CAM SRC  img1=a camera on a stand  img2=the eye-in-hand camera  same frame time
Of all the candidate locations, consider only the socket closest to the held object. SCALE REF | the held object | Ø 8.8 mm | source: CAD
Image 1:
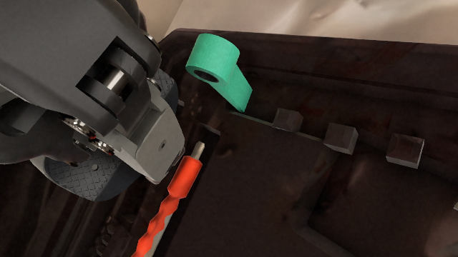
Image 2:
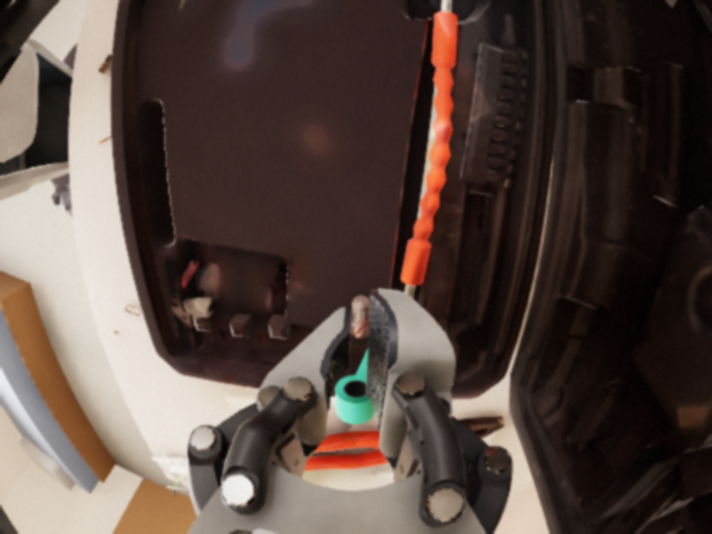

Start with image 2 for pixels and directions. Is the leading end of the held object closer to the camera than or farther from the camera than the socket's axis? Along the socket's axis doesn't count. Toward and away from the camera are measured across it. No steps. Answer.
Farther
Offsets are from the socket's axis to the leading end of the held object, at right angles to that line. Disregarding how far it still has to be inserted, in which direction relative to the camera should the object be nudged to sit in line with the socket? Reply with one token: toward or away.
toward
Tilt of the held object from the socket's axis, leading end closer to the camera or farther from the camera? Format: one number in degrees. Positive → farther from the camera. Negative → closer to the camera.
20
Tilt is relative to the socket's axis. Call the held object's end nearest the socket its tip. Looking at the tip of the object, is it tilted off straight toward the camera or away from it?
Away
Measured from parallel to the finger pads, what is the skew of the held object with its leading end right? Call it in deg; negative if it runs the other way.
0
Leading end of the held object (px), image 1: (178, 144)
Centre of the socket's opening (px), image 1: (206, 76)
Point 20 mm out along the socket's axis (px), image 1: (190, 116)
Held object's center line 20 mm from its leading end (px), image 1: (151, 180)
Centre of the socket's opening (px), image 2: (356, 388)
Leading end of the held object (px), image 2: (360, 331)
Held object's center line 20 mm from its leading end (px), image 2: (361, 301)
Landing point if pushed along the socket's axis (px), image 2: (360, 386)
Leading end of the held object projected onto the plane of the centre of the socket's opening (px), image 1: (205, 77)
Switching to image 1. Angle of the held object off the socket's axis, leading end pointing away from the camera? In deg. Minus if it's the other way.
14
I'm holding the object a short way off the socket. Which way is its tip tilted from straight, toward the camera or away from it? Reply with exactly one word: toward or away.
away
